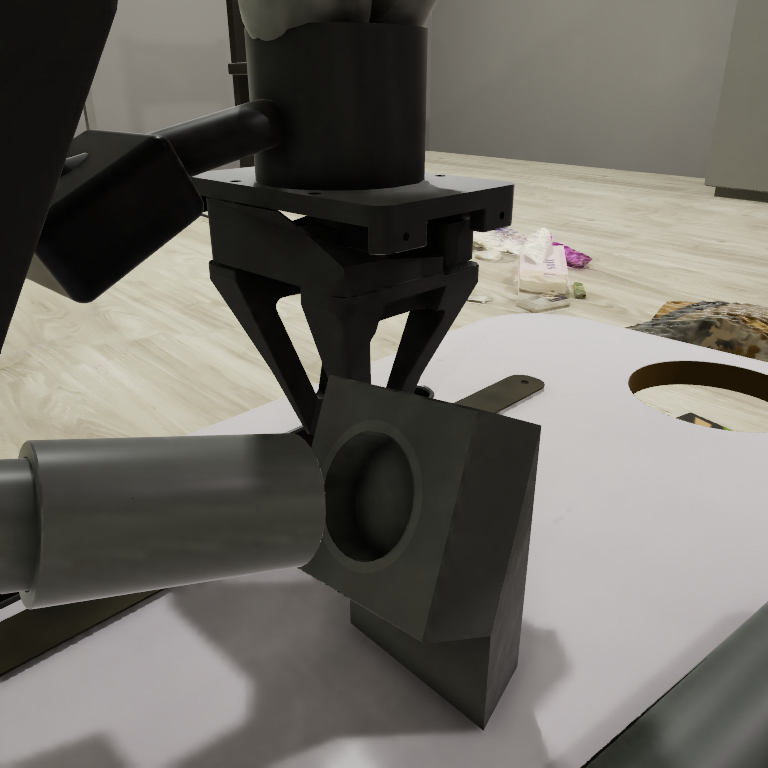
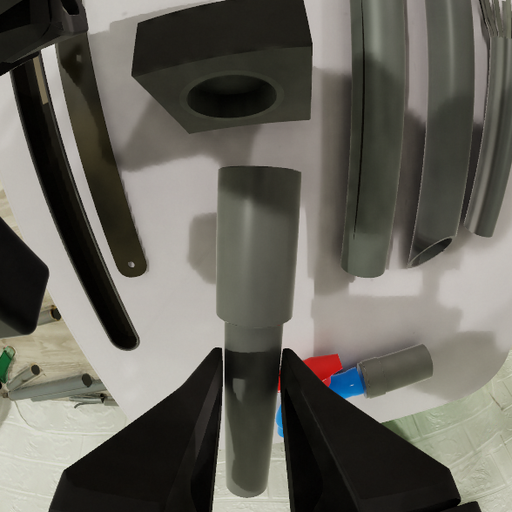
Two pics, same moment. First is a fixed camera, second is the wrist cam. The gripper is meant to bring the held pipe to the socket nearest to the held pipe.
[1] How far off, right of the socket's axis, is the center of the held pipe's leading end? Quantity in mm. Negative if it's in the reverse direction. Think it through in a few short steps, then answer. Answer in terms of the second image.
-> Leading end at [259, 170], socket at [231, 98]
Gap along the axis ≈ 27.3 mm
Pushed straight in, it lands at [254, 97]
Its miss has a component of 23.0 px right
Scale that way ≈ 2.95 px/mm
Offset = 23.0 / 2.95 = 7.8 mm
=> 7.8
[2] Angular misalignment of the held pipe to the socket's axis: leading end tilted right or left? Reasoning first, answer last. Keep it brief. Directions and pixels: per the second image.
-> Leading end at [259, 170]
50 mm back along its center line: [254, 318]
If it were straight, that would be at [268, 326]
The difference has a component of 13.4 px left
At about 3.0 px/mm, that's 13.4 / 3.0 = 4.5 mm
Its back end leans asin(4.5 / 50) = 5° that way, so its leading end points right
=> right
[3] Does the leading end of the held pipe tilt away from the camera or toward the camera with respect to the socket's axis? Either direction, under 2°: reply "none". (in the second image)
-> toward
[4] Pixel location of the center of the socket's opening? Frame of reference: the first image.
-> [365, 494]
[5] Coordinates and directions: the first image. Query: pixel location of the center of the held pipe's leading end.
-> [292, 499]
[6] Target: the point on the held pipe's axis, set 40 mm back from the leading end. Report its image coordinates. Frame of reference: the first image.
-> [79, 518]
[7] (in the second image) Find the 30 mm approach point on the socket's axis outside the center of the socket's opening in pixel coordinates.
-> [235, 179]
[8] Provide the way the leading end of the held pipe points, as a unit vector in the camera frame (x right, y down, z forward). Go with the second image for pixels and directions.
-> [0.03, -0.96, -0.28]
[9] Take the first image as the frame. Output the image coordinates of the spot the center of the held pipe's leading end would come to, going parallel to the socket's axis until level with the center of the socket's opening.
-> [387, 507]
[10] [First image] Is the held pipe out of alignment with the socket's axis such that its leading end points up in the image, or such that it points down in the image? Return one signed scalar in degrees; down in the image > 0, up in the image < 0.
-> -9
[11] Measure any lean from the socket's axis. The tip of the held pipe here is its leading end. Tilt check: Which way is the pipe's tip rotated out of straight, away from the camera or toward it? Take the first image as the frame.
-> The tip is rotated 9° toward the camera.
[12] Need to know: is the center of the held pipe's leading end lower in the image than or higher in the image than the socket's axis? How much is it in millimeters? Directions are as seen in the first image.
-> lower, 2.4 mm
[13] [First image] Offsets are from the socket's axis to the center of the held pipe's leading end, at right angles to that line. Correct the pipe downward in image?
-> No
